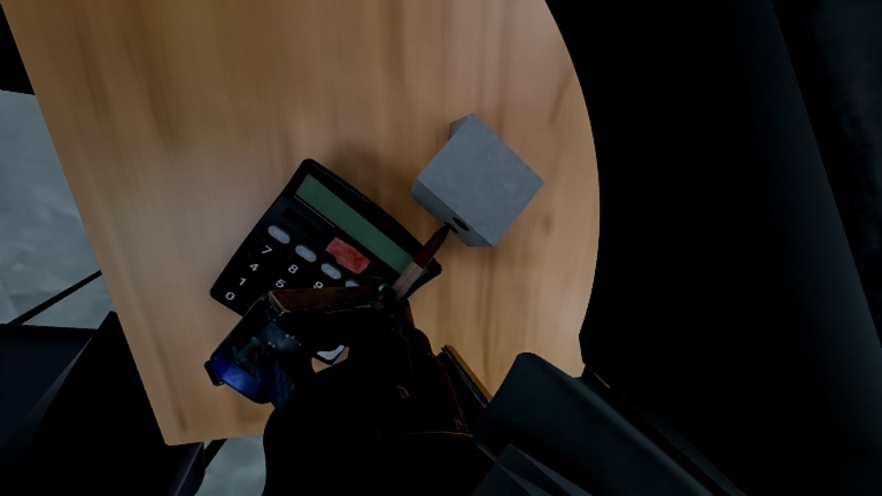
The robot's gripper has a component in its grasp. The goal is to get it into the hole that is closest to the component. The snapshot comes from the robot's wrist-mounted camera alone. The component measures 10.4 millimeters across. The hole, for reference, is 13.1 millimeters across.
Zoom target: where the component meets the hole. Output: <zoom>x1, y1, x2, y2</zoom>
<zoom>400, 190, 520, 310</zoom>
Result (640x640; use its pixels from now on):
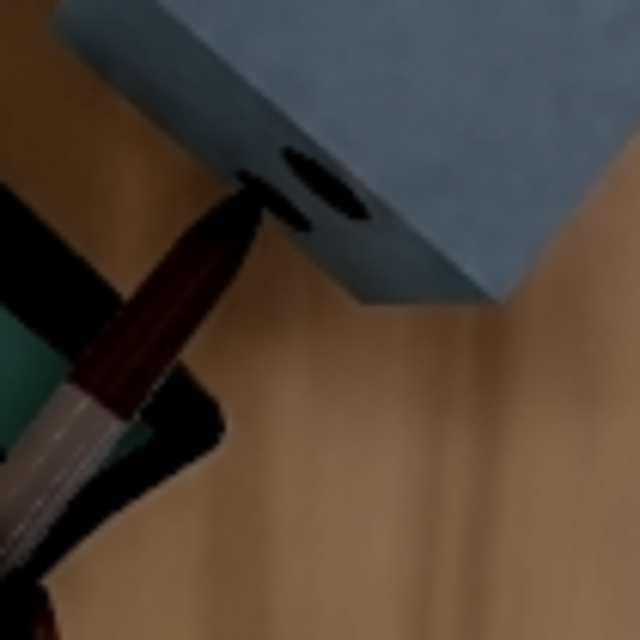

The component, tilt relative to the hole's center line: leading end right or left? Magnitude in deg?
2° left

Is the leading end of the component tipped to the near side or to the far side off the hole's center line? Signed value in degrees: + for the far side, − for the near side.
+2

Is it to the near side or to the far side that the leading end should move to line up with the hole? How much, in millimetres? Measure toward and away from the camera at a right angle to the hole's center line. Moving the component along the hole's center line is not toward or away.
Hard to tell from this view: probably between 3 mm to the near side and 14 mm to the far side. I'd look again from closer, or from another side.
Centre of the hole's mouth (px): (273, 201)
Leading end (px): (257, 190)
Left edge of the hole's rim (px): (235, 169)
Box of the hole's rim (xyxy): [234, 168, 313, 233]
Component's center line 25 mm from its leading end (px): (140, 345)
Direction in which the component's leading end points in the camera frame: [0.60, -0.79, 0.16]
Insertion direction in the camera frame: [0.63, -0.77, 0.13]
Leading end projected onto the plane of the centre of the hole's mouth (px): (261, 186)
